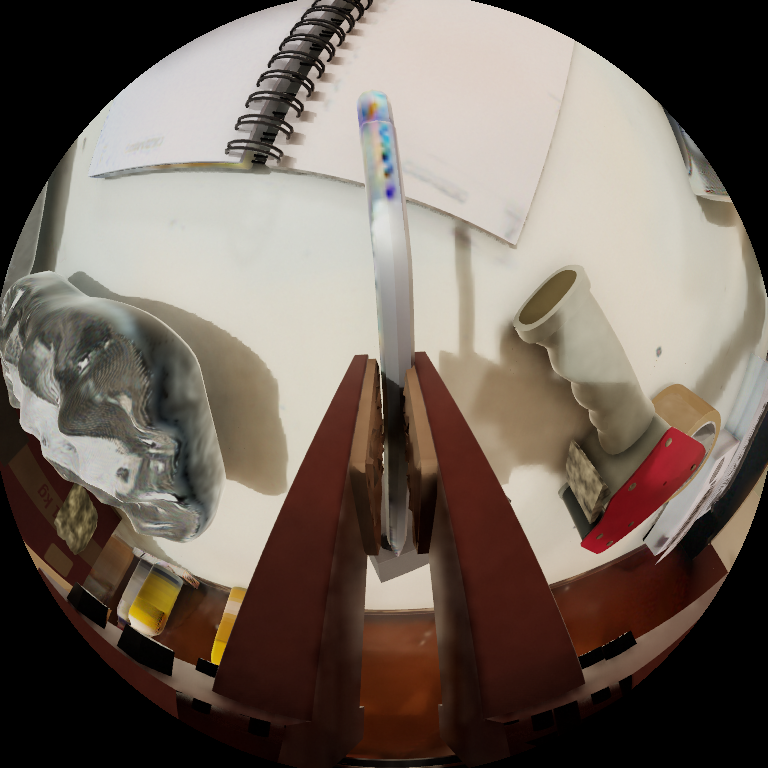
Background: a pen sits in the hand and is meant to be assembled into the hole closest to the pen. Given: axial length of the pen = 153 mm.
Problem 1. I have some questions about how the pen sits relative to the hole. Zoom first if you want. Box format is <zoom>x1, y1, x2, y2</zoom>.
<zoom>340, 510, 440, 610</zoom>
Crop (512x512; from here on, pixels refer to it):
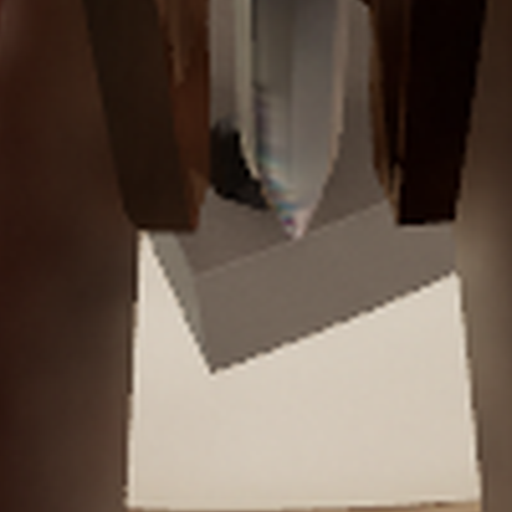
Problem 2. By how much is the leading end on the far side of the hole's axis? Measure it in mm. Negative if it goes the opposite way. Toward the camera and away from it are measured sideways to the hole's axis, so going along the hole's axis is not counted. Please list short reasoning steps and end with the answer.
Leading end at [295, 232], hole at [263, 155]
Gap along the axis ≈ 1.0 mm
Pushed straight in, it lands at [295, 236]
Its miss has a component of 83.0 px nearer to the camera
Scale that way ≈ 9.46 px/mm
Offset = 83.0 / 9.46 = 8.8 mm
=> -8.8
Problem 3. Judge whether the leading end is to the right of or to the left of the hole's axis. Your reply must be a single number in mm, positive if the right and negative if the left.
2.3
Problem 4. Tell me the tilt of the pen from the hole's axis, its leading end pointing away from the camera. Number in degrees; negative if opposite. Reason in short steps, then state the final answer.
Leading end at [295, 232]
30 mm back along its center line: [287, 38]
If it were straight, that would be at [285, 41]
The difference has a component of 2.5 px further from the camera
At about 11.34 px/mm, that's 2.5 / 11.34 = 0.2 mm
Its back end leans asin(0.2 / 30) = 0° that way
=> 0
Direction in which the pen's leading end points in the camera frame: [0.05, 0.90, 0.44]
